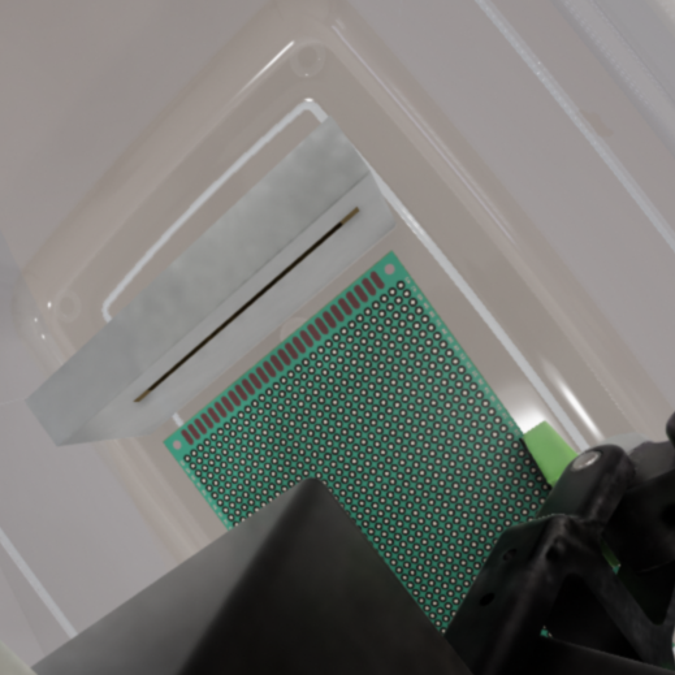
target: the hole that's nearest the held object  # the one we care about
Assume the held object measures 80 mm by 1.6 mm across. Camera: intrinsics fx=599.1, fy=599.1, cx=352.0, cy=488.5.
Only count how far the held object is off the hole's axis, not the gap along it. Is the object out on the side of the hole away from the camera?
No
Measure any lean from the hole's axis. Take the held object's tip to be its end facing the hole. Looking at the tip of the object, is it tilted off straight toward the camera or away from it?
Toward
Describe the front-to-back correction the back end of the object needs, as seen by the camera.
Leaning toward the camera
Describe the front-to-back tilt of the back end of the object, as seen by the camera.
Leaning away from the camera
